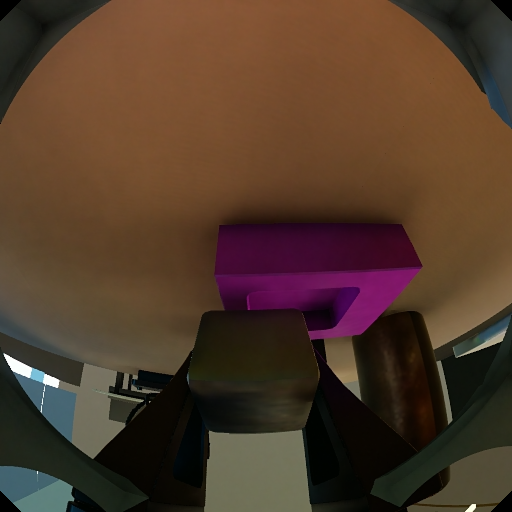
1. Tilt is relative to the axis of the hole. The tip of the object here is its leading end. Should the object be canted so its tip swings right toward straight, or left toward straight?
Right

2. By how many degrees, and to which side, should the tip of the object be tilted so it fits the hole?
3° to the right

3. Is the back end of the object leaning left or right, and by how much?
Right, 3°

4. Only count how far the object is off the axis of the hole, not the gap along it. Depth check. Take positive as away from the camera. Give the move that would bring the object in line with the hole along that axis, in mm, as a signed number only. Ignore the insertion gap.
-3

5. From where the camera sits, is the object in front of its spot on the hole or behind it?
behind

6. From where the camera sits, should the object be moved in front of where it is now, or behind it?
in front

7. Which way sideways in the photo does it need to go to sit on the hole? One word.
right

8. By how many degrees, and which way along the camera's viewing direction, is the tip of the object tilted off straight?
27° away from the camera

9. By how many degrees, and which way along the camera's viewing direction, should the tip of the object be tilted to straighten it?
27° toward the camera

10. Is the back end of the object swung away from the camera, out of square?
No
